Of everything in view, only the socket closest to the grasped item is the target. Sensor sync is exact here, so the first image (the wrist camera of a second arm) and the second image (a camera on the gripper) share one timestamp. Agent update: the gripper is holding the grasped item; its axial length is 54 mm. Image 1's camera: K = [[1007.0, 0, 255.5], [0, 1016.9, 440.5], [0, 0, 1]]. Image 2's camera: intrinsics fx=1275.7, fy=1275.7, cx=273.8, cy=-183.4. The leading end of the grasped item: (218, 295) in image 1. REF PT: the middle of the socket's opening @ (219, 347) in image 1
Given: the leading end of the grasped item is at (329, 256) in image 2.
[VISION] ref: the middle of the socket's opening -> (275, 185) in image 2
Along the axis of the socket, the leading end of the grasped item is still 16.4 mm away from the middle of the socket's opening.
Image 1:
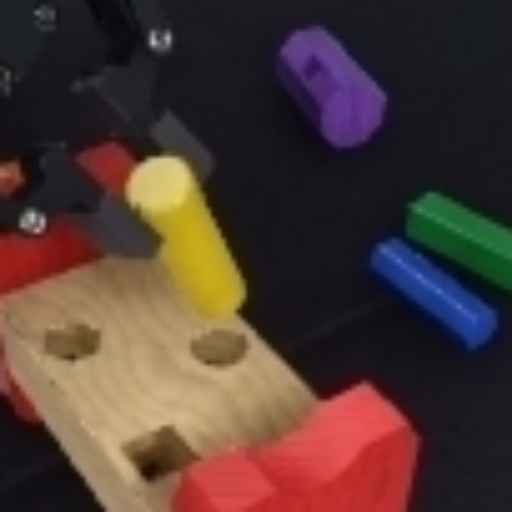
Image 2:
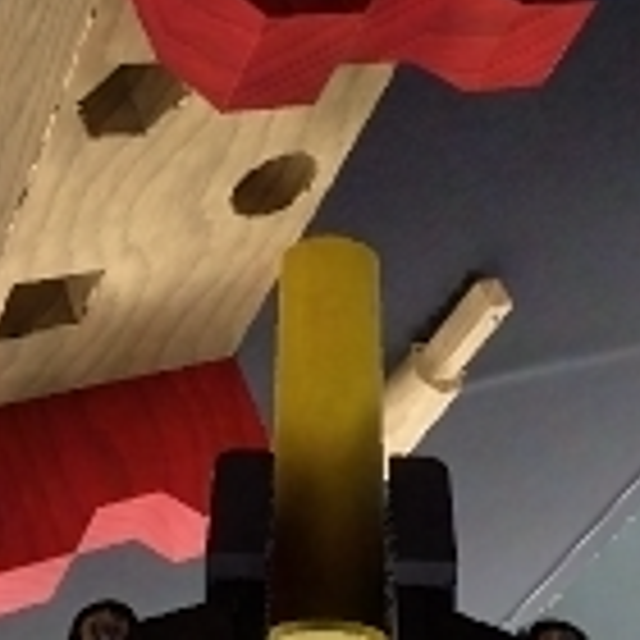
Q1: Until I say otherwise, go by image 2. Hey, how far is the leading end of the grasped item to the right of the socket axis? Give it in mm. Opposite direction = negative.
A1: 2.8
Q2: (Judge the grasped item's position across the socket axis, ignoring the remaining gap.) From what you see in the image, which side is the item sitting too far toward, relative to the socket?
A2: The right
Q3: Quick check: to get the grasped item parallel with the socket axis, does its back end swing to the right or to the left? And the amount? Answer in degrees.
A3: right, 24°
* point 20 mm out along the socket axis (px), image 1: (218, 292)
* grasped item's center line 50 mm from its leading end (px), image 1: (163, 192)
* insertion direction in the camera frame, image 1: [-0.01, 0.67, 0.75]
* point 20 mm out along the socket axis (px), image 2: (325, 288)
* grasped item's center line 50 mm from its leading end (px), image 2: (327, 612)
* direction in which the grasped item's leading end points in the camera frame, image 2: [0.04, -0.67, 0.74]
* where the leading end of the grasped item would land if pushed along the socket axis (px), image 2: (288, 174)
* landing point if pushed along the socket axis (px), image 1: (218, 339)
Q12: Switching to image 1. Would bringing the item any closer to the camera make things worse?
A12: No
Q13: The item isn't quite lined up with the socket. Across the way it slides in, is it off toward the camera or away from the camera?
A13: away
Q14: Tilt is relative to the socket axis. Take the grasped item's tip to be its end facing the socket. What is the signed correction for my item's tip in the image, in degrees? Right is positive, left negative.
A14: -14°
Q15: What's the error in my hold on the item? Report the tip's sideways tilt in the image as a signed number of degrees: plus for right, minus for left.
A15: 14°
